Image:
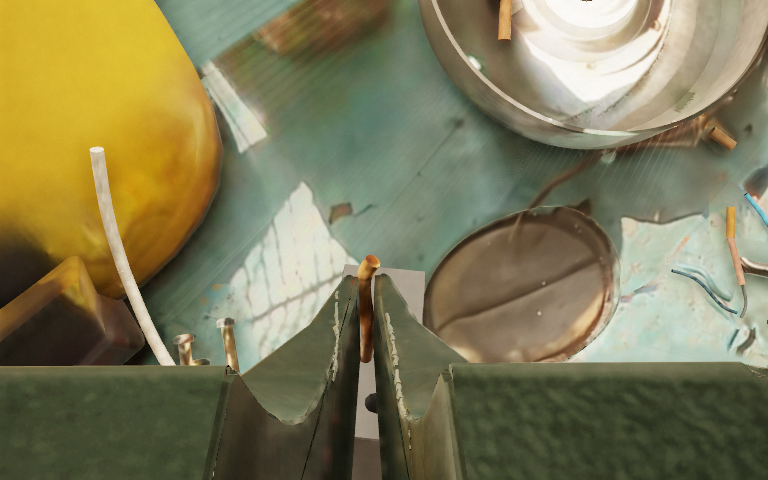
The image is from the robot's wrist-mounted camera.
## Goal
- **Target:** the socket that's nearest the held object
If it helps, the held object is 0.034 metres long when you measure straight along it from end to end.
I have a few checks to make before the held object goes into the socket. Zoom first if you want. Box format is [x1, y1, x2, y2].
[290, 240, 500, 450]
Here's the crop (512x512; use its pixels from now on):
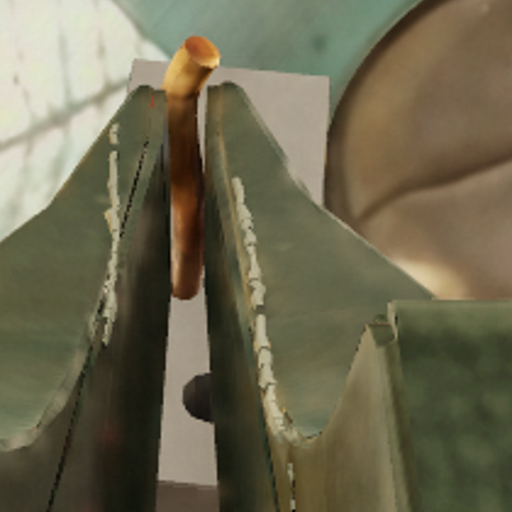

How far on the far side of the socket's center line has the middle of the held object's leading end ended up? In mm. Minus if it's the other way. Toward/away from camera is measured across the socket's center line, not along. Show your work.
Leading end at [183, 288], socket at [215, 397]
Gap along the axis ≈ 23.1 mm
Pushed straight in, it lands at [179, 418]
Its miss has a component of 22.1 px towards the camera
Scale that way ≈ 7.47 px/mm
Offset = 22.1 / 7.47 = 3.0 mm
Answer: -3.0

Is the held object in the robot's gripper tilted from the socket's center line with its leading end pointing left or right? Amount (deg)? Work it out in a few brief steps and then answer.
Leading end at [183, 288]
30 mm back along its center line: [184, 75]
If it were straight, that would be at [190, 78]
The difference has a component of 6.4 px left
At about 10.96 px/mm, that's 6.4 / 10.96 = 0.6 mm
Its rear end leans asin(0.6 / 30) = 1° that way, so its leading end points right
Answer: 1° right

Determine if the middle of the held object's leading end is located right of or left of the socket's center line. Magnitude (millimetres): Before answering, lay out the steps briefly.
Leading end at [183, 288], socket at [215, 397]
Gap along the axis ≈ 23.1 mm
Pushed straight in, it lands at [179, 418]
Its miss has a component of 34.8 px left
Scale that way ≈ 8.81 px/mm
Offset = 34.8 / 8.81 = 4.0 mm
Answer: 4.0 mm left
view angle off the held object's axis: 40°
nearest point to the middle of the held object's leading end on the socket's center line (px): [222, 267]
